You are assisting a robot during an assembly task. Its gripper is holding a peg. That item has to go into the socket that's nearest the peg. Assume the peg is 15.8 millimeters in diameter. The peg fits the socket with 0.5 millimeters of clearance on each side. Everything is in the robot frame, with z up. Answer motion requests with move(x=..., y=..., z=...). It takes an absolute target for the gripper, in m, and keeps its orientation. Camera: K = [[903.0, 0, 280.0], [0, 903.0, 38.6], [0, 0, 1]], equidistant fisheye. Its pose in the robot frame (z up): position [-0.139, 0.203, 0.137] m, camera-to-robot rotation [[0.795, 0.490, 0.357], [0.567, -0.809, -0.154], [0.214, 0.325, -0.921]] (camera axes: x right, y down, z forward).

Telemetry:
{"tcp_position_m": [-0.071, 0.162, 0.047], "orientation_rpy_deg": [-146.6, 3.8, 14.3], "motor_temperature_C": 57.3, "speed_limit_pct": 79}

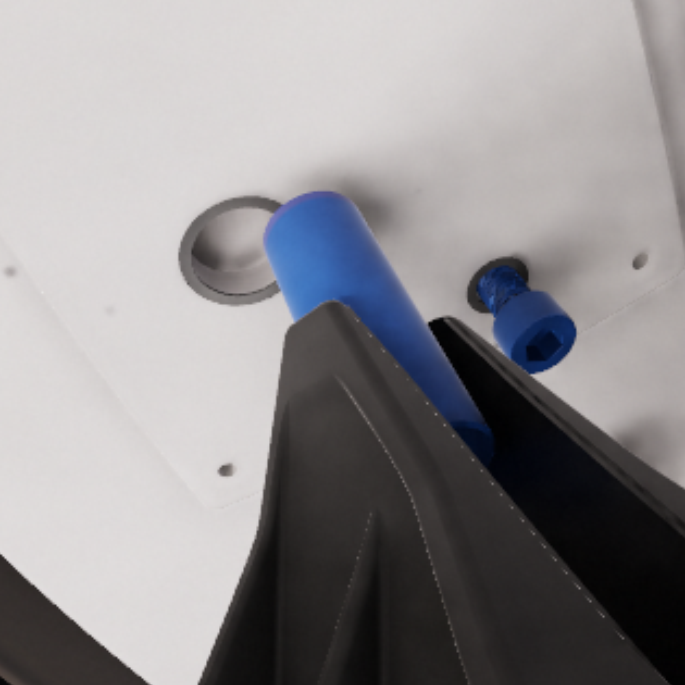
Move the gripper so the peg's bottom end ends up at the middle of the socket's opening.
move(x=-0.075, y=0.151, z=0.040)
